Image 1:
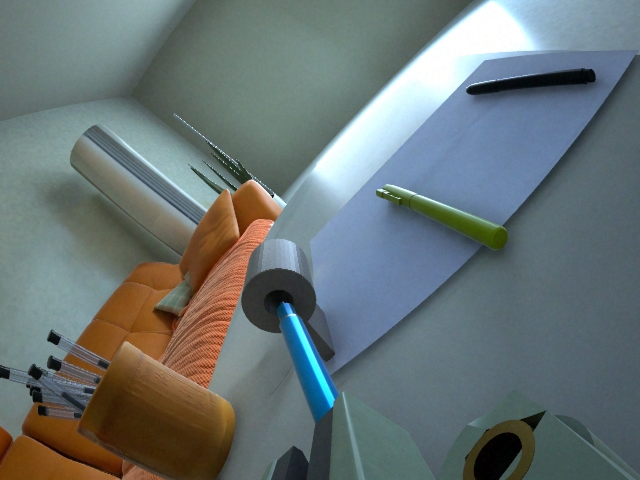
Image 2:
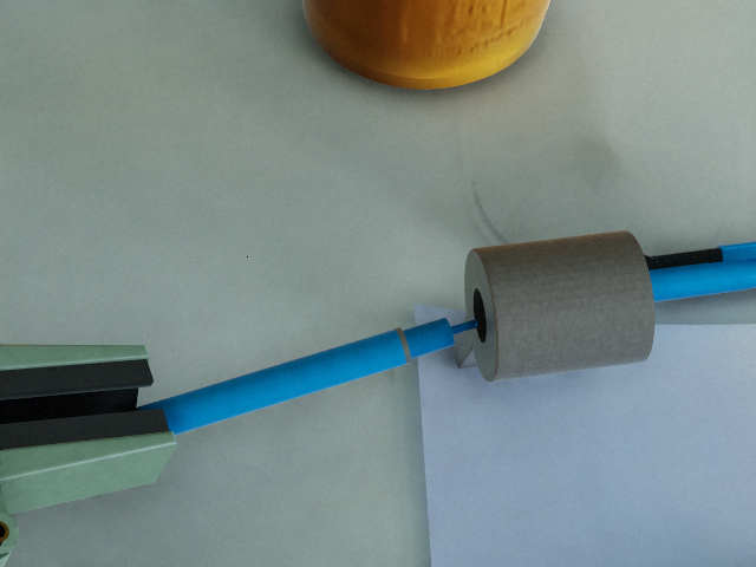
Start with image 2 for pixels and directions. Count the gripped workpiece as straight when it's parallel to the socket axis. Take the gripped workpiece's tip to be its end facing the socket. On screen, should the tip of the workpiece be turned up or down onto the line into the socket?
down

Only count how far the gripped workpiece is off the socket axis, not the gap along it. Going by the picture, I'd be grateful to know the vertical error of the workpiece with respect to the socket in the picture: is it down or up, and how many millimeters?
Down, 2 mm

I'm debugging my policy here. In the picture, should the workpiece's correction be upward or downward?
Upward

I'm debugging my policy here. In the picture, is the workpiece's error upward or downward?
Downward
